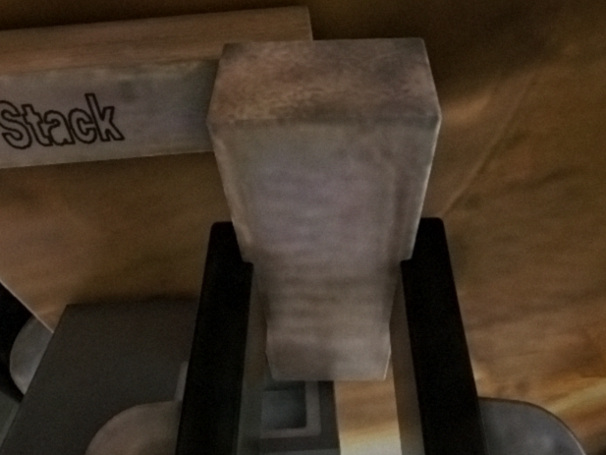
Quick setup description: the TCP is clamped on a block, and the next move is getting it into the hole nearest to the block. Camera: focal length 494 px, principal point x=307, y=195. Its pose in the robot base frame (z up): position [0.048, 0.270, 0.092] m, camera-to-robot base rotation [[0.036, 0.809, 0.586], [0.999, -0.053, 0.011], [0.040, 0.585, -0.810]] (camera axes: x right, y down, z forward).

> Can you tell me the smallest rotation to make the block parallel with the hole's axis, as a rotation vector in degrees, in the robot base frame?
[0, -14, -1]
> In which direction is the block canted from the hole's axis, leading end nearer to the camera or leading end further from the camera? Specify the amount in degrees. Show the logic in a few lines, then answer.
Leading end at x=328, y=348
50 mm back along its center line: x=325, y=213
If it were straight, that would be at x=325, y=163
The difference has a component of 43.2 px nearer to the camera
At about 3.65 px/mm, that's 43.2 / 3.65 = 11.8 mm
Its tail end leans asin(11.8 / 50) = 14° that way, so its leading end points further from the camera
Answer: 14° further
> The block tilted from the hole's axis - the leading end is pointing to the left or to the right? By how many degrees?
2° right
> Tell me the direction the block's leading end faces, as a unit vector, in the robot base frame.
[0.97, 0.02, -0.24]
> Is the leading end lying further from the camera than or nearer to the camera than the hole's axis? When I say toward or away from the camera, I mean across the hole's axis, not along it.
Further
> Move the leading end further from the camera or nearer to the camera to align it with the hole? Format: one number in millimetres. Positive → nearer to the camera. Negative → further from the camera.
7.1
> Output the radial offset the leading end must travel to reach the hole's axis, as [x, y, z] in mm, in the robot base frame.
[0.0, -18.6, 8.6]
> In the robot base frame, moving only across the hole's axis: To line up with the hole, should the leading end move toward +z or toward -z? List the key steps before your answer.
Move to the right ≈ -19.2 mm, along [0.00, 1.00, -0.08]
Move further from the camera ≈ -7.1 mm, along [0.00, -0.08, -1.00]
z: -19.2 × -0.08 + -7.1 × -1.0 = 8.6 mm
Answer: +z
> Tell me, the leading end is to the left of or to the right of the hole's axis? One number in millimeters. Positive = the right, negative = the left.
19.2
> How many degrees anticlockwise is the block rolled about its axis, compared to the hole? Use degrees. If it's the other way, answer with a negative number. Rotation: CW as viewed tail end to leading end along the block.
-4
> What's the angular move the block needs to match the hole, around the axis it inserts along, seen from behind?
4 degrees counterclockwise
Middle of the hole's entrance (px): x=246, y=395
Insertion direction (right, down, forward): [0.04, 0.81, 0.59]
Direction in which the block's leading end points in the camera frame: [0.04, 0.65, 0.76]
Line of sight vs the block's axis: 23°
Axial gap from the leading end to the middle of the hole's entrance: 3.1 mm
